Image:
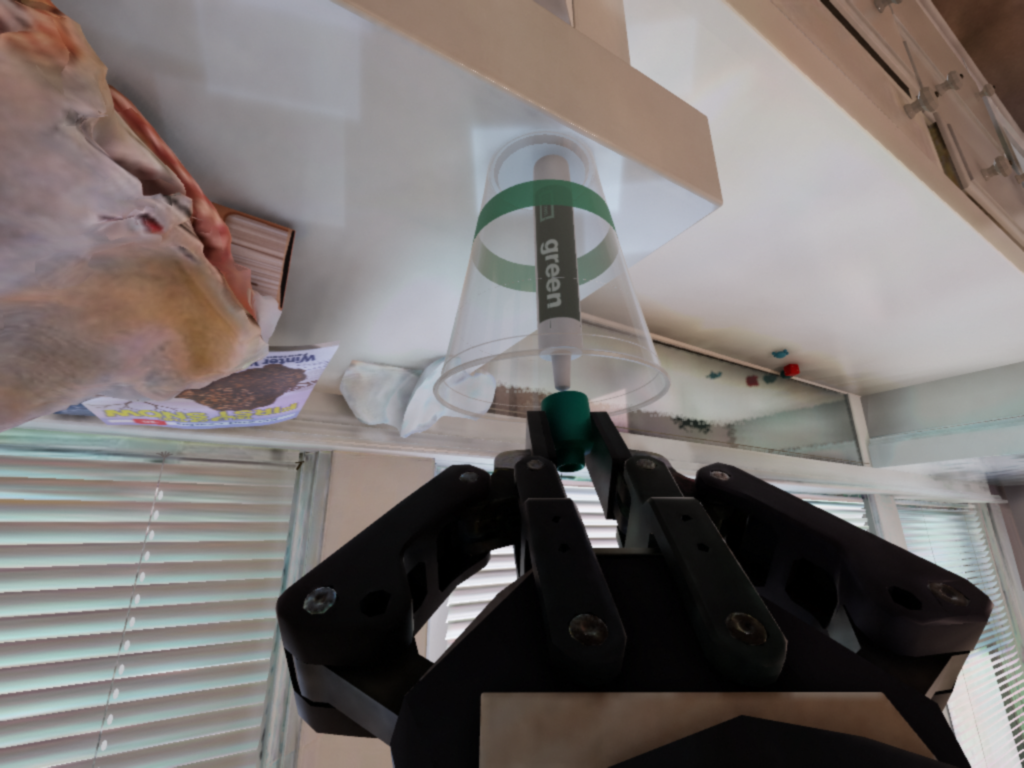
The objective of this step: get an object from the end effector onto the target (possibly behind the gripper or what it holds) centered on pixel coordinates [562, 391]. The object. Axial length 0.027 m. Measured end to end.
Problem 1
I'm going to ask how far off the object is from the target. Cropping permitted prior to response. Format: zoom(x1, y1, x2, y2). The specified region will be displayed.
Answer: zoom(500, 370, 630, 500)
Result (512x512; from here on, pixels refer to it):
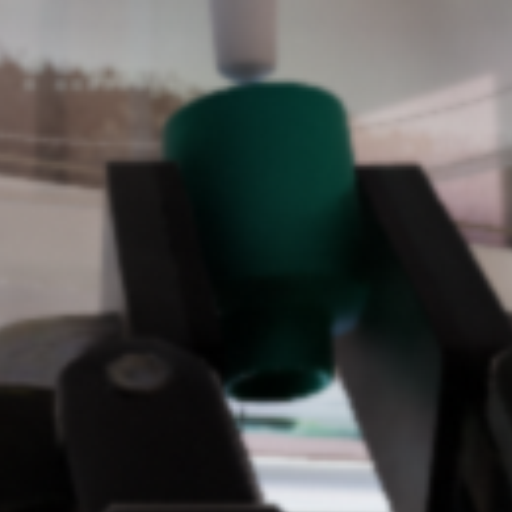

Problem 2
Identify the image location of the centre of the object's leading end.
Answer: x=251, y=121

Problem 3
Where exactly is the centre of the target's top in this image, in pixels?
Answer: x=247, y=83

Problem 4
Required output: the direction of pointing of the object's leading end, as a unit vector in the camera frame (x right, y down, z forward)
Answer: [-0.02, -0.86, 0.52]

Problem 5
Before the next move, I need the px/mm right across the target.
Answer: 10.2

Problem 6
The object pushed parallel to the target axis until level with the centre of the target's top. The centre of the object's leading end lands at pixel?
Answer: x=250, y=82

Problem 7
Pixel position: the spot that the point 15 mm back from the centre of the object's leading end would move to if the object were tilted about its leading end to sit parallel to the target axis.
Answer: x=259, y=272

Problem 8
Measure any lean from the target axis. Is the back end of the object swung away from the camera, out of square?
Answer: No

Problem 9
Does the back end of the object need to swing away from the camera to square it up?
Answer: Yes

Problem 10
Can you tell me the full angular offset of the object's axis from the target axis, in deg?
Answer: 13 degrees
